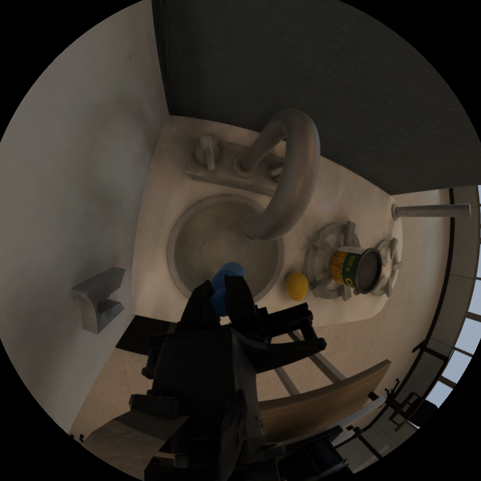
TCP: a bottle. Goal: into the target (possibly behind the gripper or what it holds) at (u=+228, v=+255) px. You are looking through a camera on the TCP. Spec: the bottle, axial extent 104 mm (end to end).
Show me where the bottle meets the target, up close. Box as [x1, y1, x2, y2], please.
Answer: [90, 90, 340, 340]
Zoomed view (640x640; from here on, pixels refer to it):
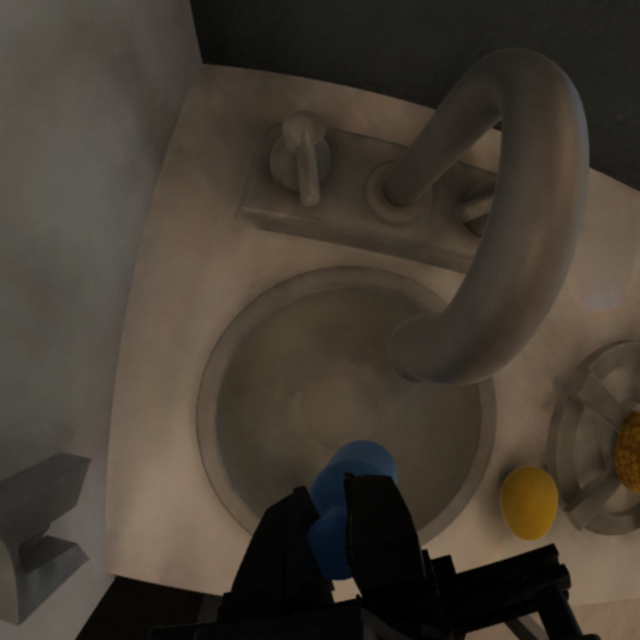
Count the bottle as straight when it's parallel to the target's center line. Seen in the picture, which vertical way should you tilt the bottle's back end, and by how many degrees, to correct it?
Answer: Down, 4°
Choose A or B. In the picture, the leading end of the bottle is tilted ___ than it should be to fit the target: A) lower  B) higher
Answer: A
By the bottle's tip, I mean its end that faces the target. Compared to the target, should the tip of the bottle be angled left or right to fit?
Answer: Left.
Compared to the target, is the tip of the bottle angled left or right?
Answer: Right.
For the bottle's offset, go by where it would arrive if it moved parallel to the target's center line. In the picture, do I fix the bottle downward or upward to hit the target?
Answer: Fix it upward in the picture.
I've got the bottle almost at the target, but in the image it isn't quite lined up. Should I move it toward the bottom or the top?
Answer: top
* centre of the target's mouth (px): (354, 424)
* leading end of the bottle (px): (362, 473)
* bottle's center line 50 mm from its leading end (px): (353, 499)
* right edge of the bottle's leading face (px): (396, 473)
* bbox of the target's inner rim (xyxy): [216, 285, 481, 551]
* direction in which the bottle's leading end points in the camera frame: [0.02, 0.00, 1.00]
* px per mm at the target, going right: 2.0
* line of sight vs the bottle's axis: 12°
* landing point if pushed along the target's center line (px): (356, 464)
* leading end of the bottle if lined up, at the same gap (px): (360, 430)
